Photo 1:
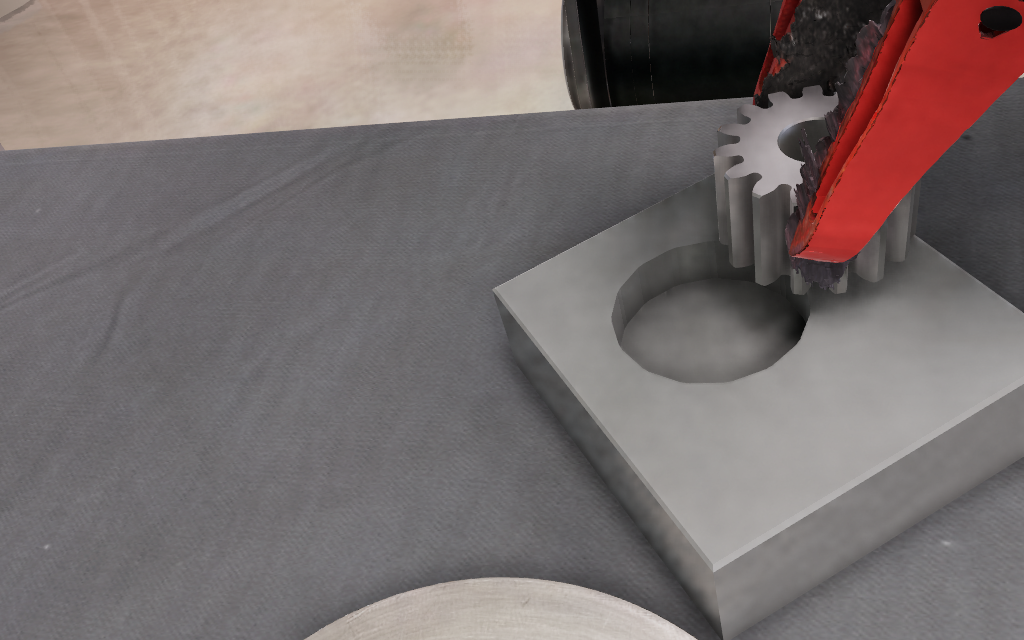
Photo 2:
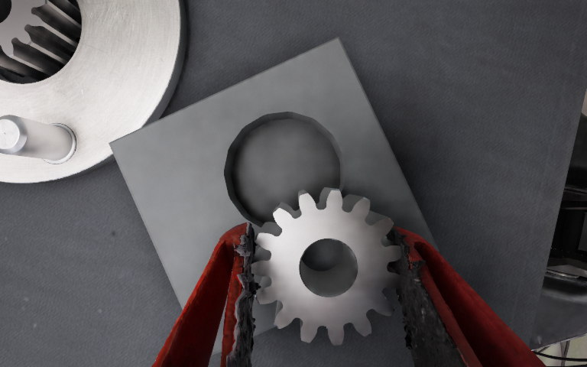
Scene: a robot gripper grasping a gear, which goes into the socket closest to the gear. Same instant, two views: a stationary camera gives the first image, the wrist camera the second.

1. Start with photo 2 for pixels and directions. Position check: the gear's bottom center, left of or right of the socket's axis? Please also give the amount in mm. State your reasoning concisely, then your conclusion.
Bottom at (321, 249), socket at (284, 171)
Gap along the axis ≈ 5.4 mm
Pushed straight in, it lands at (320, 246)
Its miss has a component of 35.5 px right
Scale that way ≈ 2.77 px/mm
Offset = 35.5 / 2.77 = 12.8 mm
So: 12.8 mm right
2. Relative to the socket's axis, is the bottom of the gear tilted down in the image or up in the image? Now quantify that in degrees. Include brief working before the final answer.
Bottom at (321, 249)
20 mm back along its center line: (326, 263)
If it were straight, that would be at (325, 261)
The difference has a component of 1.5 px down in the image
At about 3.54 px/mm, that's 1.5 / 3.54 = 0.4 mm
Its rear end leans asin(0.4 / 20) = 1° that way, so its bottom points up in the image
So: 1° up
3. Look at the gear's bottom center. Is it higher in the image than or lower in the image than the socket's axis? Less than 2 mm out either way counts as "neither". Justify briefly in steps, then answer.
Bottom at (321, 249), socket at (284, 171)
Gap along the axis ≈ 5.4 mm
Pushed straight in, it lands at (320, 246)
Its miss has a component of 74.5 px down in the image
Scale that way ≈ 2.77 px/mm
Offset = 74.5 / 2.77 = 26.9 mm
So: lower
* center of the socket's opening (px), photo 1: (708, 308)
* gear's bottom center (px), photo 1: (814, 230)
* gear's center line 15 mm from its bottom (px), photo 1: (815, 178)
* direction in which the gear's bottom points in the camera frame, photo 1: [0.19, 0.69, 0.70]
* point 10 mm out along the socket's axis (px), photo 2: (283, 170)
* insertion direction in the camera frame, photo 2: [0.02, 0.02, 1.00]
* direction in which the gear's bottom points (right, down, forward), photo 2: [0.00, 0.00, 1.00]
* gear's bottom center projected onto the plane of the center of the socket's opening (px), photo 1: (814, 247)
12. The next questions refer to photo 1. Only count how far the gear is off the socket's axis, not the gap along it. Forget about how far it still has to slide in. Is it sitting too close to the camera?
No
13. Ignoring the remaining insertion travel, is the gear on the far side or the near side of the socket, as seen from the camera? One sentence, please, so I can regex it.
It is on the far side.
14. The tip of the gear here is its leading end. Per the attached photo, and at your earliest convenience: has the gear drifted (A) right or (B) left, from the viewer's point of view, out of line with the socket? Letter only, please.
A
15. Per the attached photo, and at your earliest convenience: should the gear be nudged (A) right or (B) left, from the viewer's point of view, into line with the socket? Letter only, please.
B
